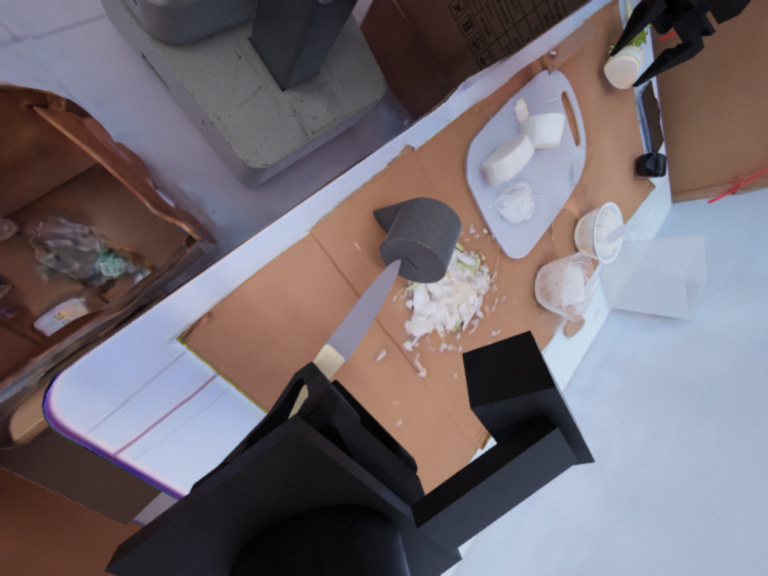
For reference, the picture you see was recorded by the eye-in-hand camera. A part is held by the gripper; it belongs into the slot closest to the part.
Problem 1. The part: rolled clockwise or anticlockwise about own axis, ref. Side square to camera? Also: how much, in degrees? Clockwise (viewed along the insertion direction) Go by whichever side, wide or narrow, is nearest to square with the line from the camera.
28° clockwise

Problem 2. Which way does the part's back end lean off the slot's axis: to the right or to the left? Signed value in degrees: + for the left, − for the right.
+7

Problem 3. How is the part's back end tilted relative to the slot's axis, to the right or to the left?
Left

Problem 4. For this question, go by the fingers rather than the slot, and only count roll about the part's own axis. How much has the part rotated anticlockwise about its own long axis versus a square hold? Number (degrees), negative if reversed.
+1

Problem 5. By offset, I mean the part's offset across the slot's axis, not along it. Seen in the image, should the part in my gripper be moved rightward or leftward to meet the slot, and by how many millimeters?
Rightward, 10.5 mm

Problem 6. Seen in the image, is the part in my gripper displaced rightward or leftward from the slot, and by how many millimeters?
Leftward, 10.5 mm

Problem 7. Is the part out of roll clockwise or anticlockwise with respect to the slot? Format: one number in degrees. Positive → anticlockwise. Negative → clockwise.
0

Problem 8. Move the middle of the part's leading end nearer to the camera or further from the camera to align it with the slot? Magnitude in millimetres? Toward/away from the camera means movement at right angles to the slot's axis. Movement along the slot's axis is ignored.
2.2 mm further

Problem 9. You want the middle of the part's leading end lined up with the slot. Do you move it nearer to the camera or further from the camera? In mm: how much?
2.2 mm further

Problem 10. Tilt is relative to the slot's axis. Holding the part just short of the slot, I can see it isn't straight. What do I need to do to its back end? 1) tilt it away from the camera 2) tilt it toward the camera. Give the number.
1

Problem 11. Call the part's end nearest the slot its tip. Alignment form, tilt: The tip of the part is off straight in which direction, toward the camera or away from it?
The tip is off straight by 6° away from the camera.

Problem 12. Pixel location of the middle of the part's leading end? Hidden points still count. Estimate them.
(400, 259)

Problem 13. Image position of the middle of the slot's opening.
(411, 263)

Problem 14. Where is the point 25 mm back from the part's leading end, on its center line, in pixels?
(387, 279)

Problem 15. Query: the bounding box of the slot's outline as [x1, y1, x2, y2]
[405, 257, 417, 268]

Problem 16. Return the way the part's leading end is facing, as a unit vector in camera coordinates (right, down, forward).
[0.48, -0.71, 0.52]

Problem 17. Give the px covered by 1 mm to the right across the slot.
1.1

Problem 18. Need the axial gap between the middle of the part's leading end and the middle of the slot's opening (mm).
3.4

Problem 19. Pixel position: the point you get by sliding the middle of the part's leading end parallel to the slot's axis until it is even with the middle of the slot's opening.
(401, 257)

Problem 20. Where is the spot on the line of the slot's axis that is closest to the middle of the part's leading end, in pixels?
(410, 265)

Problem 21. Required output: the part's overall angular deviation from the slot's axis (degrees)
9
